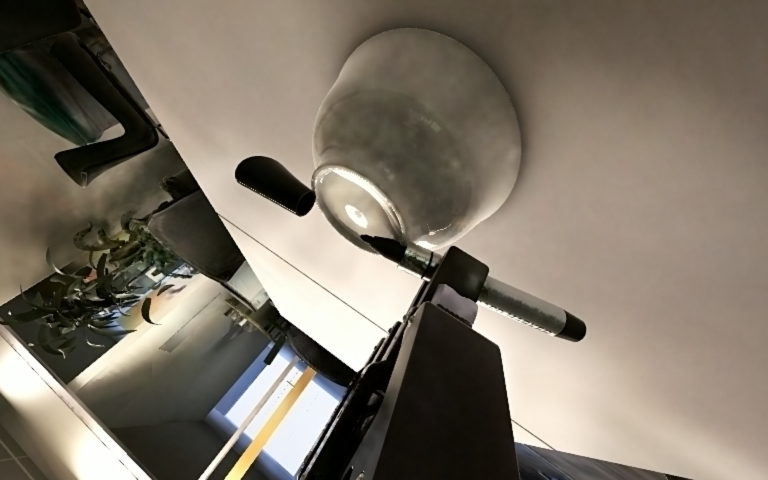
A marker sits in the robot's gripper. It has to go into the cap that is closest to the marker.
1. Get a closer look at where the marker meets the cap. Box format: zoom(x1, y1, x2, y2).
zoom(260, 150, 410, 300)
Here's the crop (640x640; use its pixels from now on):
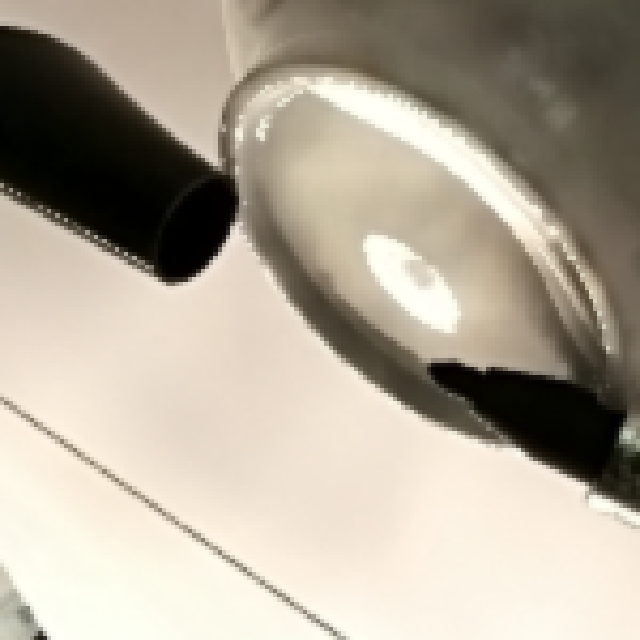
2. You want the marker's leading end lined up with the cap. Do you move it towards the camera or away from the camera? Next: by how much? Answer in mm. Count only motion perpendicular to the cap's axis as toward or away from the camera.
Towards, 3.3 mm
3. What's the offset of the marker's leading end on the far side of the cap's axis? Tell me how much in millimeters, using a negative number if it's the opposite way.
3.3
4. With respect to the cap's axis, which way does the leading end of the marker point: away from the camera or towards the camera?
Towards
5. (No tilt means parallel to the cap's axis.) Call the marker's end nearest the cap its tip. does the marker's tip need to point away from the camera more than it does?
yes
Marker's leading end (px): (427, 366)
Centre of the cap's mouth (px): (196, 229)
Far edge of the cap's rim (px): (220, 243)
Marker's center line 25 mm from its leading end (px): (618, 450)
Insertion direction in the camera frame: [-0.85, -0.50, 0.20]
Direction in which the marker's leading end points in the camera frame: [-0.92, -0.40, 0.00]
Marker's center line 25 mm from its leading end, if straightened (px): (606, 472)
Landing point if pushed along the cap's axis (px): (208, 236)
